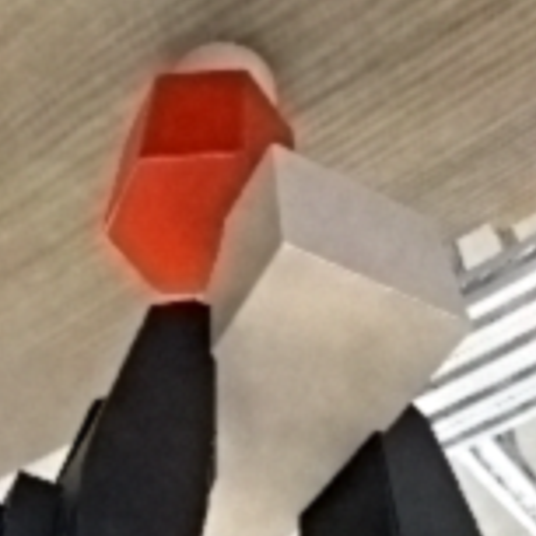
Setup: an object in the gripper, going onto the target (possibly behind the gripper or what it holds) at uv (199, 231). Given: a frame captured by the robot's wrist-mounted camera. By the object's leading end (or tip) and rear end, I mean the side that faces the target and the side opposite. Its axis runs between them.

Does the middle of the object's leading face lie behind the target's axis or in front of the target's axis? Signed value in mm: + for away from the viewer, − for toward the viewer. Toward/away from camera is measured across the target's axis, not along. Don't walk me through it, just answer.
-11.2
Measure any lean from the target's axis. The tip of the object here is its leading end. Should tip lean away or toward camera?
toward
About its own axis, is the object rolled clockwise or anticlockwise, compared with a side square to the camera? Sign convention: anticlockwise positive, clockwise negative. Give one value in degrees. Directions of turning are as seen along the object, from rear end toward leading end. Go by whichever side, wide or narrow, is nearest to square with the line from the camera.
-30
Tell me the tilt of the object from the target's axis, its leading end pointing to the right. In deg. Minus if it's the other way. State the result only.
-1
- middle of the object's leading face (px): [259, 322]
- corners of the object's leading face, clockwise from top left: [271, 139], [432, 217], [251, 457], [113, 409]
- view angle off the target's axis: 37°
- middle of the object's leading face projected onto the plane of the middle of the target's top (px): [258, 192]
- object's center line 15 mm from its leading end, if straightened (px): [260, 387]
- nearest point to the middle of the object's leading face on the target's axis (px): [187, 364]
